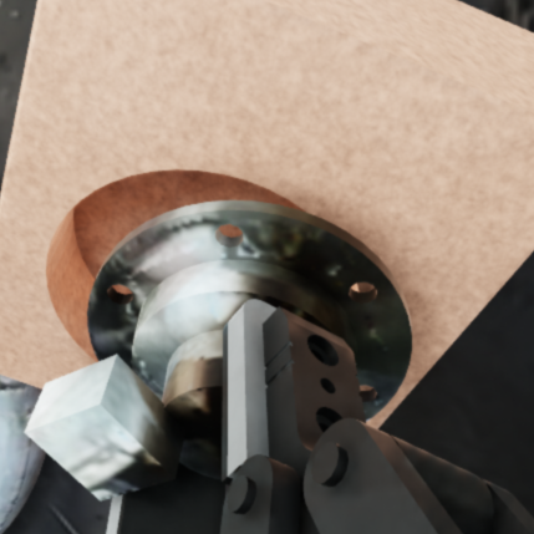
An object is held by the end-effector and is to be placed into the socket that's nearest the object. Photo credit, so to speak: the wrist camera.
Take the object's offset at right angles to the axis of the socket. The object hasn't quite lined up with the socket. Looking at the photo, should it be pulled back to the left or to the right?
It should be pulled back to the left.

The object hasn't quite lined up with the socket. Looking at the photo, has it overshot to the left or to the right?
It has overshot to the right.

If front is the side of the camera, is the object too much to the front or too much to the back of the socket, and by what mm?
Too much to the front, 4.6 mm.

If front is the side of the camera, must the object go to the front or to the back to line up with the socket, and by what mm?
To the back, 4.6 mm.

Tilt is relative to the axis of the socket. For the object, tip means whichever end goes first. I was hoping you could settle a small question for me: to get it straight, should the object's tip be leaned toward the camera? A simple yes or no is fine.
Yes
